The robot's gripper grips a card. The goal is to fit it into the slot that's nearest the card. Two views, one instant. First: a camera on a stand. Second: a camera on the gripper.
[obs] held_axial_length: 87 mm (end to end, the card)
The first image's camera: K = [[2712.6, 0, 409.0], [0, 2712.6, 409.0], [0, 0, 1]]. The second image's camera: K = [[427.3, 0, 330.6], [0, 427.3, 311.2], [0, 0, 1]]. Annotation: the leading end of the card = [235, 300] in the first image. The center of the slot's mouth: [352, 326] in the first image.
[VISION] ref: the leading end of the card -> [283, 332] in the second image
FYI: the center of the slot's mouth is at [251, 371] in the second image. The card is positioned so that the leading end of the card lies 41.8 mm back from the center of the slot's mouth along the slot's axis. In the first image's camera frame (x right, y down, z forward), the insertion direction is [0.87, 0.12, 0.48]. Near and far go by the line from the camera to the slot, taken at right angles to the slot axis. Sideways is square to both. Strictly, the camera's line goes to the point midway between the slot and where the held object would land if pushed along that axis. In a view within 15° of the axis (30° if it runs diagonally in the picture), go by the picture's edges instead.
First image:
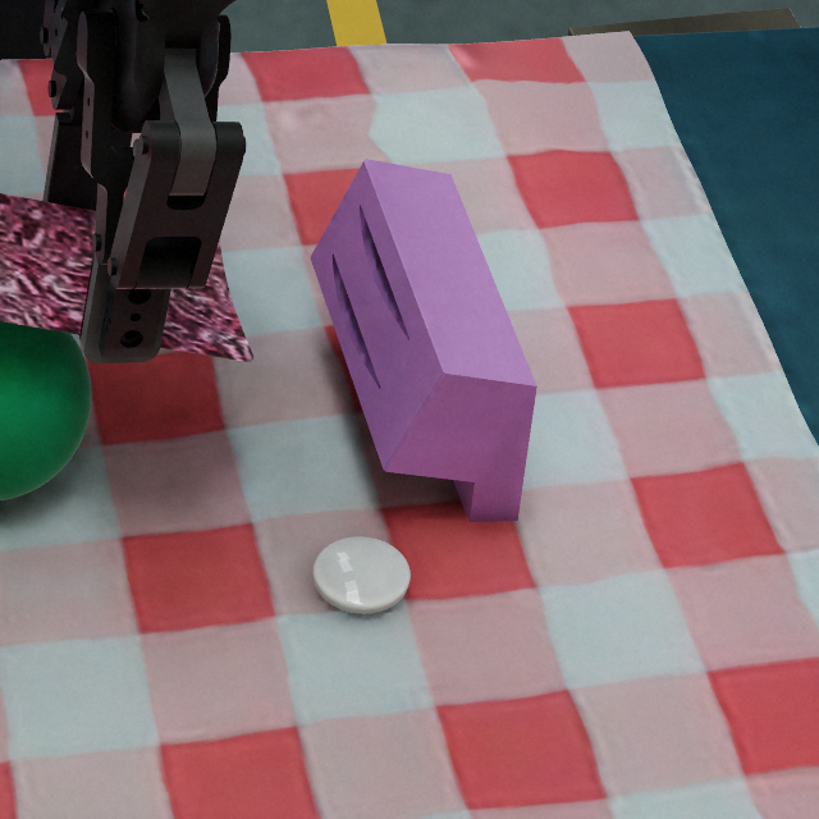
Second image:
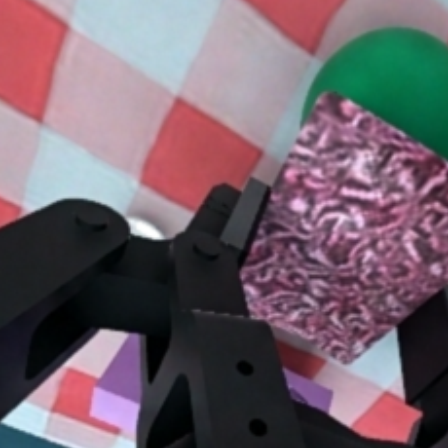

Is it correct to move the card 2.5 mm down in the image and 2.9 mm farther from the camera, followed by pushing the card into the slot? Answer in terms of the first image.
Yes. It's already straight, so go ahead.

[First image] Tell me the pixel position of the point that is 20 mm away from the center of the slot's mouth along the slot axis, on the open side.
[294, 317]

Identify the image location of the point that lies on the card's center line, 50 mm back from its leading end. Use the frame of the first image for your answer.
[80, 273]

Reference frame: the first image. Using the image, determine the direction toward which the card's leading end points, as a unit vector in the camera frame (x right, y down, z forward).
[0.87, 0.14, 0.47]

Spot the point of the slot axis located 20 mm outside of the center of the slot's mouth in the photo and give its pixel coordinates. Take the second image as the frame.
[267, 351]

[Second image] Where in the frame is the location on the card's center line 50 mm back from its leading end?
[350, 250]

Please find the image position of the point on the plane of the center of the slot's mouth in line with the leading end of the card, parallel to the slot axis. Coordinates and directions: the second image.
[247, 377]

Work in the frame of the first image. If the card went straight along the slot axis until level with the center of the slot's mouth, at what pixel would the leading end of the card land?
[357, 318]

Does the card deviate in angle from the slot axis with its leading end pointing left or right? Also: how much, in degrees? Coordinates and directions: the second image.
left, 1°
